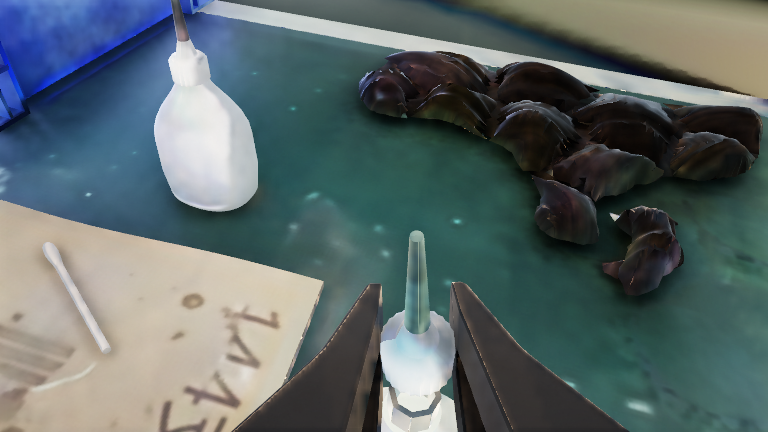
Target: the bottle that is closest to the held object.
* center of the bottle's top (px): (414, 392)
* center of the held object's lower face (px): (417, 360)
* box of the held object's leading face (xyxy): [380, 327, 454, 397]
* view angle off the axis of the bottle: 29 degrees
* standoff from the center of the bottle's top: 9.6 mm
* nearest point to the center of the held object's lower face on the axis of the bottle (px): (418, 370)
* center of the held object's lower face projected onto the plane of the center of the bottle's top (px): (413, 382)
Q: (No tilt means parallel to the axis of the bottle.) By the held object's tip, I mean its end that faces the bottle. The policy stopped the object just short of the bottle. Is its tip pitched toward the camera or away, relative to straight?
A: Its tip is pitched away from the camera.
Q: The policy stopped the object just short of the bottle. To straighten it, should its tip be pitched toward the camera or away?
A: Its tip should be pitched toward the camera.
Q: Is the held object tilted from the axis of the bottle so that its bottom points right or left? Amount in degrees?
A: right, 4 degrees
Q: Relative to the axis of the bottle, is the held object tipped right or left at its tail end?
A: left
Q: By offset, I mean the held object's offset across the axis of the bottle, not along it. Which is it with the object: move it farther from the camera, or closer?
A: Move it closer to the camera, 2.4 mm.
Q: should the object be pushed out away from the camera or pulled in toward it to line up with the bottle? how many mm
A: pulled in toward the camera, 2.4 mm
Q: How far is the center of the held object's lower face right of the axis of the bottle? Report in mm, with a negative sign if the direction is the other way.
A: -0.7
